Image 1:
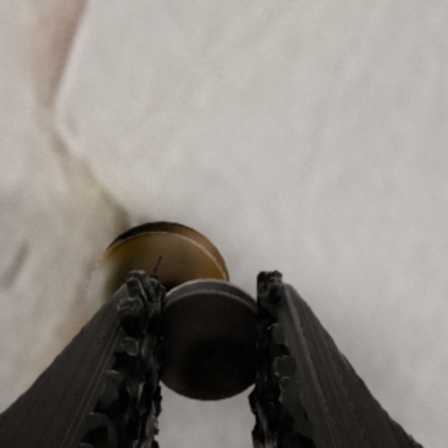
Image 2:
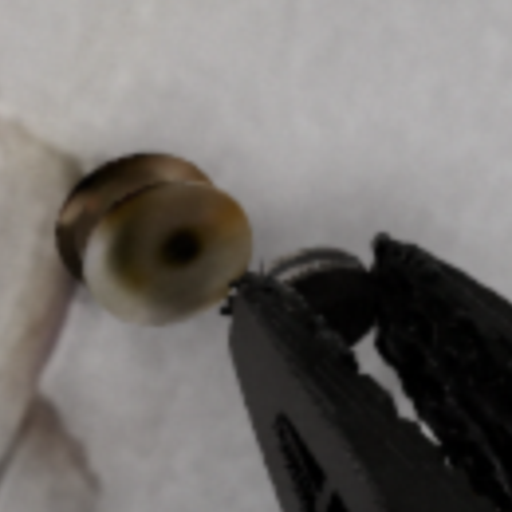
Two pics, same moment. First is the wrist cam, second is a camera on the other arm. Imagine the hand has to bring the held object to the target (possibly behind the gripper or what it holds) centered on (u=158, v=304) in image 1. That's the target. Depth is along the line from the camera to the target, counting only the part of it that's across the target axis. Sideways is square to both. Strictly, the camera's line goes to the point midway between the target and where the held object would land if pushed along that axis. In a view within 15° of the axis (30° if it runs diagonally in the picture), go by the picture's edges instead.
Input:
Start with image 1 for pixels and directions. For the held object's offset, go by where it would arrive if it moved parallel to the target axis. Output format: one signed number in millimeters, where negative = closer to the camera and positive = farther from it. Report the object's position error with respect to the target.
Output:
-2.8

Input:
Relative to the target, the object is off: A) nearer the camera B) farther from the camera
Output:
A

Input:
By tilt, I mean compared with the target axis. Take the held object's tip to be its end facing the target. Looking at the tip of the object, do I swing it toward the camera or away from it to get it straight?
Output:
Away

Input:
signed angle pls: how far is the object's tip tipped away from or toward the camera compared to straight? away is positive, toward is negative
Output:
-10°

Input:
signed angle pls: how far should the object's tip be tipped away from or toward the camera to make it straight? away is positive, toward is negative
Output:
+10°

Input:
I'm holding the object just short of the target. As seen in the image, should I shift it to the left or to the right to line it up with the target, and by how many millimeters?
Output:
To the left, 8.2 mm

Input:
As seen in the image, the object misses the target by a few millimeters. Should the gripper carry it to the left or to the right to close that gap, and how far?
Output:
To the left, 8.2 mm
